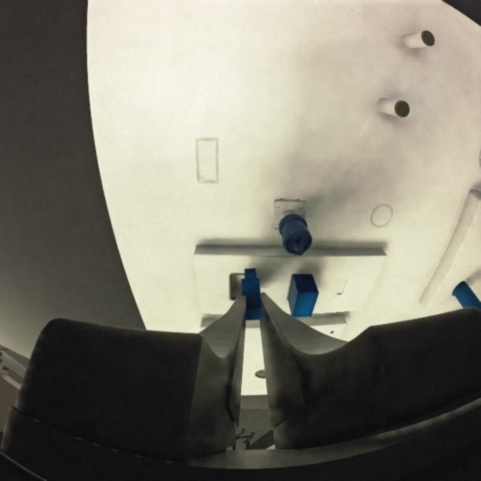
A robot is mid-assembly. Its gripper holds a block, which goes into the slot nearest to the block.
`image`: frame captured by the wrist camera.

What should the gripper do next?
Turn the block 8° clockwise, as seen from its back end. Move the block 7 mm left and 6 mm farther from the camera. Then guide it straight in.
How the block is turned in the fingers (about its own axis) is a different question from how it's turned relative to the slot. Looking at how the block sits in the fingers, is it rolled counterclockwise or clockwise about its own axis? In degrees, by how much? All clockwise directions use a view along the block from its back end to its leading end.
6° counterclockwise
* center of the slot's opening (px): (239,287)
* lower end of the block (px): (251,280)
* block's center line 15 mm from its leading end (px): (252,298)
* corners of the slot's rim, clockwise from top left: (231,275), (247,275), (245,299), (232,299)
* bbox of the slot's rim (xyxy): [231, 275, 247, 299]
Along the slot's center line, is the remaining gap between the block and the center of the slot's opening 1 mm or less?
yes
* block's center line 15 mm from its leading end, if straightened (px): (252,298)
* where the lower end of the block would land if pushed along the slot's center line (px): (251,279)
